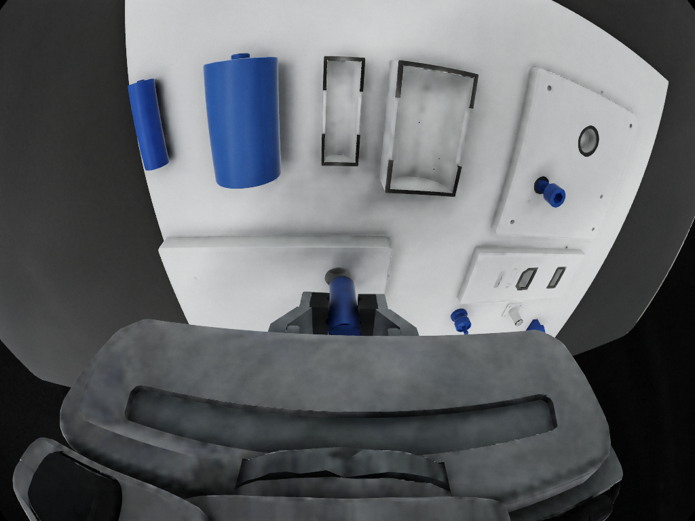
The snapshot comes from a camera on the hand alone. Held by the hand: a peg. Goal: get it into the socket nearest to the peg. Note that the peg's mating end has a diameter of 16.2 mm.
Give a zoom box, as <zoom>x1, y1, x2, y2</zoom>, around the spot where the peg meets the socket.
<zoom>260, 220, 420, 380</zoom>
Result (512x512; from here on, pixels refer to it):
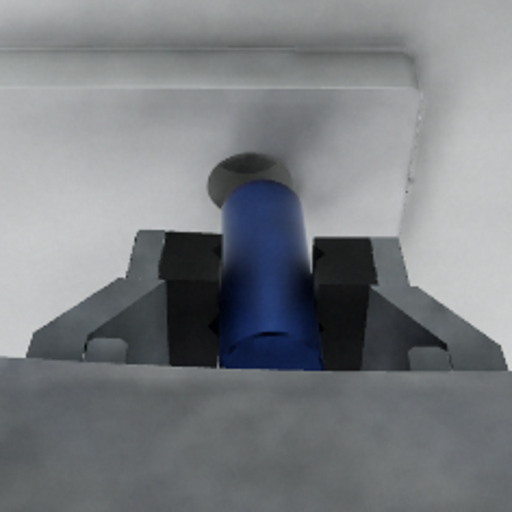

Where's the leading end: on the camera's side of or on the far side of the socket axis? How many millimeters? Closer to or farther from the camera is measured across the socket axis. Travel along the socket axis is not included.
far side, 4.0 mm

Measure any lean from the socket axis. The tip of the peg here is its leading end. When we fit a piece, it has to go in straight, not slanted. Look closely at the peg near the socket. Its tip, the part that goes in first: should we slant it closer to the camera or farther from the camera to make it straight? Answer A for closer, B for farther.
A

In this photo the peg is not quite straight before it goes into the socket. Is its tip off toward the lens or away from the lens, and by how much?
Away from the lens, 13°

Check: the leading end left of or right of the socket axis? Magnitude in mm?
right, 2.0 mm

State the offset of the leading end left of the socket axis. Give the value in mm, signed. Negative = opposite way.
-2.0
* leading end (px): (262,214)
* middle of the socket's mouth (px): (250,186)
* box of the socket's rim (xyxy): [208, 153, 292, 217]
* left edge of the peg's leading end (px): (221,216)
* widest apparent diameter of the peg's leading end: 82 px
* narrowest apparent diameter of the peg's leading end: 70 px
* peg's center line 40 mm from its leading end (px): (268,337)
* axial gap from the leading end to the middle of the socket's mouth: 4.0 mm
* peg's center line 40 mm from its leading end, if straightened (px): (273,375)
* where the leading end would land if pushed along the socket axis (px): (261,200)
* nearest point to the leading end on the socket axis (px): (250,199)
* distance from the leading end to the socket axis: 4.5 mm
